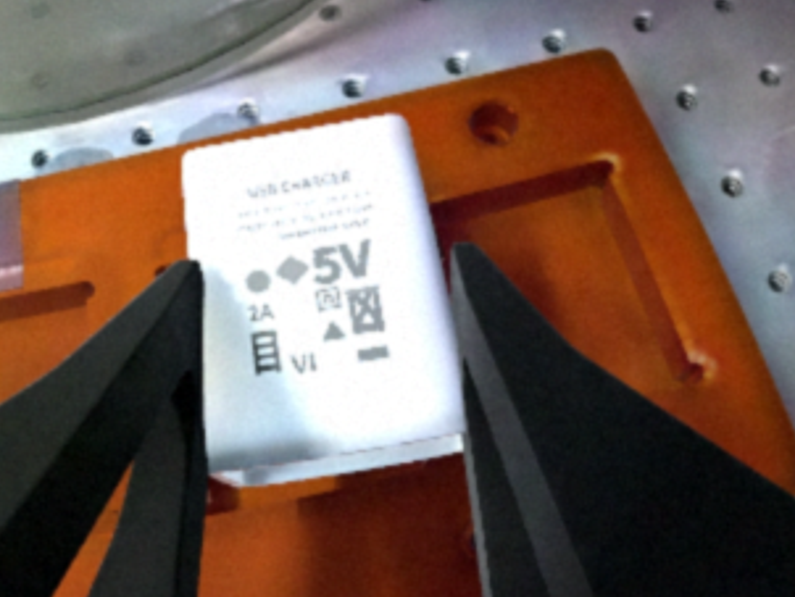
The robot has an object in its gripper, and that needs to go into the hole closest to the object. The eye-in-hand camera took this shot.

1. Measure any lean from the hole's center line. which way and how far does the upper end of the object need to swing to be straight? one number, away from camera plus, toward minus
+6°

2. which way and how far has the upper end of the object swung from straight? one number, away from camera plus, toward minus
-6°
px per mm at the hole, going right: 5.9
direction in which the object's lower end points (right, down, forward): [0.09, 0.49, 0.86]

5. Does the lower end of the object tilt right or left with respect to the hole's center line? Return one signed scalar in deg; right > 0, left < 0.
+2

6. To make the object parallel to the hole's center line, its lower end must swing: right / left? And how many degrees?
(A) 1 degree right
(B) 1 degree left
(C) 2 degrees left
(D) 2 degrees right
C
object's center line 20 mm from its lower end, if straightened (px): [318, 271]
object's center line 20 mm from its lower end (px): [316, 287]
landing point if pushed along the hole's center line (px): [334, 356]
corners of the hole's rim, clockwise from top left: [153, 265], [358, 219], [427, 468], [192, 519]
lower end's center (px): [328, 325]

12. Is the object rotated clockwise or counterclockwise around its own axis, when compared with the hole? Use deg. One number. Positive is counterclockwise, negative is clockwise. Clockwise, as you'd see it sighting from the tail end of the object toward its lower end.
-4

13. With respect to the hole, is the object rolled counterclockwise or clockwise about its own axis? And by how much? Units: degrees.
clockwise, 4 degrees
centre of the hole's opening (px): [280, 363]
